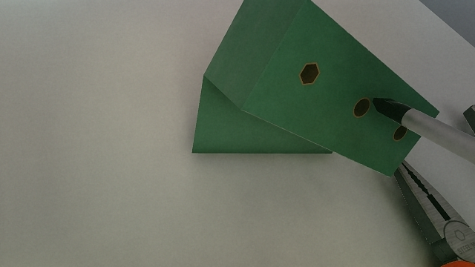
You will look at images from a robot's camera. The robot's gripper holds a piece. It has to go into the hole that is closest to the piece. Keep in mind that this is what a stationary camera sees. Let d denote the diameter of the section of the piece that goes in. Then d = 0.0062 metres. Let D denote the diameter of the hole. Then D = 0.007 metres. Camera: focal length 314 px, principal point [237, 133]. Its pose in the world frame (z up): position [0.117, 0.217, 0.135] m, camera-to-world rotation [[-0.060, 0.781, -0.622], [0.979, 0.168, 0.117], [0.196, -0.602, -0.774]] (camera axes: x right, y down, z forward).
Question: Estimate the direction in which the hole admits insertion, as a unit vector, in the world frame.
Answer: [-0.82, -0.39, -0.42]

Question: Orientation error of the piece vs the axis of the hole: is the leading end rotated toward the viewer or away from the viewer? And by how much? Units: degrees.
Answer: 0.0 deg

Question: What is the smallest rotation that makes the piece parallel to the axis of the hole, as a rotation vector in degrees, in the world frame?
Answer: [0, -1, 0]

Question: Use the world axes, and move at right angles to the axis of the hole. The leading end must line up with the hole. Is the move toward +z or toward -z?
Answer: -z

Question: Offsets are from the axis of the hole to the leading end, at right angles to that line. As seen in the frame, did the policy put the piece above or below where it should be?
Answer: Above

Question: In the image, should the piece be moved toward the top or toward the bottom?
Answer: Bottom

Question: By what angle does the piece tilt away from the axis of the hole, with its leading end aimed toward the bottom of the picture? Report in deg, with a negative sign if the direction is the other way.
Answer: -0.7

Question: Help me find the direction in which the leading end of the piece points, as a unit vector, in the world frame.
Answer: [-0.83, -0.38, -0.41]

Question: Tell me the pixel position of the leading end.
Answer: [374, 99]

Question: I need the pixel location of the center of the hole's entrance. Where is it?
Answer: [361, 107]

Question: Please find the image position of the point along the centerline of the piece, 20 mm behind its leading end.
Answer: [424, 125]

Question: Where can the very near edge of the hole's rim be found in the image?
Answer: [356, 104]

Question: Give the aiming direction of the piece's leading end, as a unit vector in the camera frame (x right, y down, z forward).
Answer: [-0.40, -0.47, 0.79]

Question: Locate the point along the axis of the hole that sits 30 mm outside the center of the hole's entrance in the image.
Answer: [438, 148]

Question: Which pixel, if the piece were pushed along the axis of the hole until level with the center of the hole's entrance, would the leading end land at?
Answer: [368, 96]

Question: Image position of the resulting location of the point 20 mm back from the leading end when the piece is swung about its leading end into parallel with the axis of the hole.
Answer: [424, 124]
